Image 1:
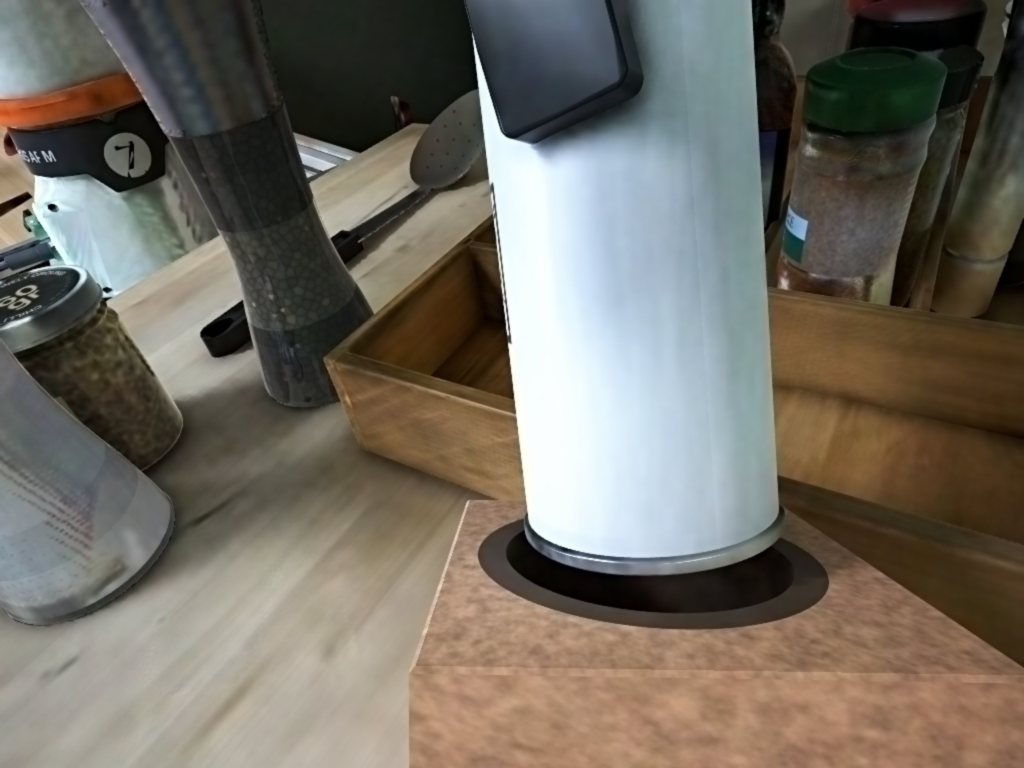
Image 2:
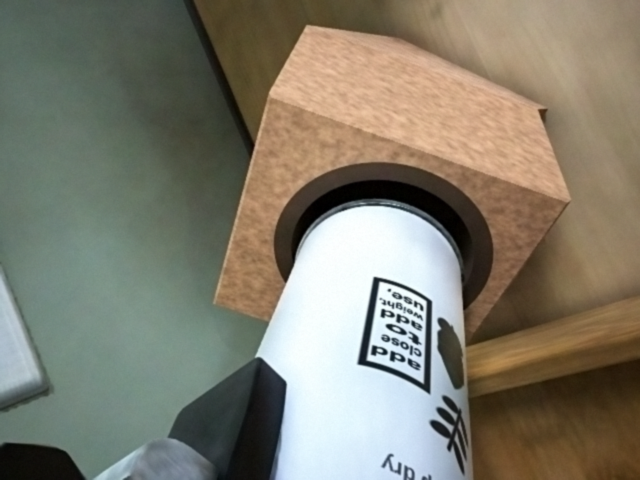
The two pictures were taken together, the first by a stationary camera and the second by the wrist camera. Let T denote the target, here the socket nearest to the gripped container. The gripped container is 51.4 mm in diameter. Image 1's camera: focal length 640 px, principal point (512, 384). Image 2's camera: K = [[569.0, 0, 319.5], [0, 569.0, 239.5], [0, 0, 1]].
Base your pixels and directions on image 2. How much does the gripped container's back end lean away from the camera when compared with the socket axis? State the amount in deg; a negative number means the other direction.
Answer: -8
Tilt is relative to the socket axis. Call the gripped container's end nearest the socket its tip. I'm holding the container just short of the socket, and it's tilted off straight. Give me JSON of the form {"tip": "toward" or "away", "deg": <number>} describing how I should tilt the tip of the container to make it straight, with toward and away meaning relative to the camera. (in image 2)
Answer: {"tip": "toward", "deg": 8}
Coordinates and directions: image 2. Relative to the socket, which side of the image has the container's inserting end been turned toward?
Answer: Right
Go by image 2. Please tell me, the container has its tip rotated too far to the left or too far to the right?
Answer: Too far to the right.
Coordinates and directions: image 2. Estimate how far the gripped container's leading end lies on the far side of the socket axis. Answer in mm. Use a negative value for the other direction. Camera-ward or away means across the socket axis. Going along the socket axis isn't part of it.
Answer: 1
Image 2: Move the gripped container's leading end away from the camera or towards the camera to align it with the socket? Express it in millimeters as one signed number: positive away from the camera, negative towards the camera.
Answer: -1
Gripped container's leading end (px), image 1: (649, 519)
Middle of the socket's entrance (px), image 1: (644, 552)
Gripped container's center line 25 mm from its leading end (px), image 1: (639, 400)
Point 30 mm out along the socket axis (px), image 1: (647, 408)
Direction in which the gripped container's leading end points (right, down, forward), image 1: [0.11, 0.98, 0.15]
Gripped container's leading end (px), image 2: (377, 274)
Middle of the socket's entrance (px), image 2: (380, 258)
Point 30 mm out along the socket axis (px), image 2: (373, 326)
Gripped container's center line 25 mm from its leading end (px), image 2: (369, 324)
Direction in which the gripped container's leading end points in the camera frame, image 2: [0.18, -0.48, 0.86]
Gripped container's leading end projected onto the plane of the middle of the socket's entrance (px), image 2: (379, 260)
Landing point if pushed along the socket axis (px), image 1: (648, 552)
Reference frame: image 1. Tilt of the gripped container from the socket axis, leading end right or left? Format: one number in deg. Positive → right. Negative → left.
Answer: 6
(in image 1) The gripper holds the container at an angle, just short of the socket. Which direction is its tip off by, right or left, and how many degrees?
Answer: Right, 6 degrees
